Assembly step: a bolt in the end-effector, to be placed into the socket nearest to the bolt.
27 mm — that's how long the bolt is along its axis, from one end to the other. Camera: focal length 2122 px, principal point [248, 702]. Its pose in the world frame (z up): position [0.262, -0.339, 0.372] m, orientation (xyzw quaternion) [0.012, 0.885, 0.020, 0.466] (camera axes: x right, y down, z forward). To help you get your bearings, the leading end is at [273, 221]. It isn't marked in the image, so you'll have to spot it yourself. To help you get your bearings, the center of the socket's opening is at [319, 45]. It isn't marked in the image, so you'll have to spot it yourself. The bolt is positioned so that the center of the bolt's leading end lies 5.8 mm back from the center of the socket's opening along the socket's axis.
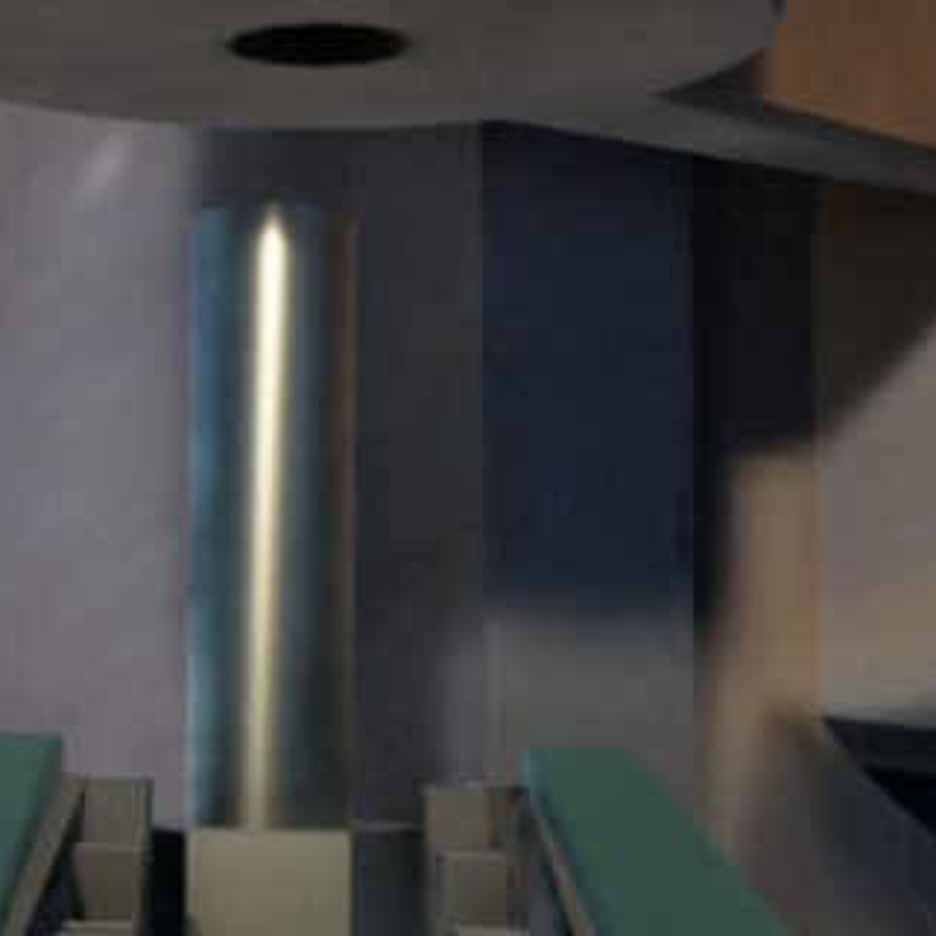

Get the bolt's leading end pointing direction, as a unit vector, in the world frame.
[-0.01, -1.00, -0.05]

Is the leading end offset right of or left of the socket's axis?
left

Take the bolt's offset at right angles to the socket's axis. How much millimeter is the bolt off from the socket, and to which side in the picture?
1.6 mm to the left

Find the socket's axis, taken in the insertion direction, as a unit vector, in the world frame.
[-0.07, -1.00, 0.00]

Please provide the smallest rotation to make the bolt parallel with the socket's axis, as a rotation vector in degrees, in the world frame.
[-3, 0, -4]

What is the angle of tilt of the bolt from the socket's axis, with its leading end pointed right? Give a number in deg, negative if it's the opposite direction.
0

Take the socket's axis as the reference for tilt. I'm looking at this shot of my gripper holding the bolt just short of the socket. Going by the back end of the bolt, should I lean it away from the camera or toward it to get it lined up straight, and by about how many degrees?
Away from the camera, 5°

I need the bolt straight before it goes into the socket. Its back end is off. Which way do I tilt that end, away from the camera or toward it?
Away from the camera.

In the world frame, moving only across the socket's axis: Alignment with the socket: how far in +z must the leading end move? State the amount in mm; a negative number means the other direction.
0.0

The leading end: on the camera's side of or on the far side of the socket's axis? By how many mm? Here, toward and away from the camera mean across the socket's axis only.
2.2 mm to the far side

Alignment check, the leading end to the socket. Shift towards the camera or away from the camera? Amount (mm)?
2.2 mm towards
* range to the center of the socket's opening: 7.8 cm
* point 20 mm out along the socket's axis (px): [317, 614]
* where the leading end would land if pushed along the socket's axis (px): [273, 60]
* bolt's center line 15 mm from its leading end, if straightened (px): [273, 632]
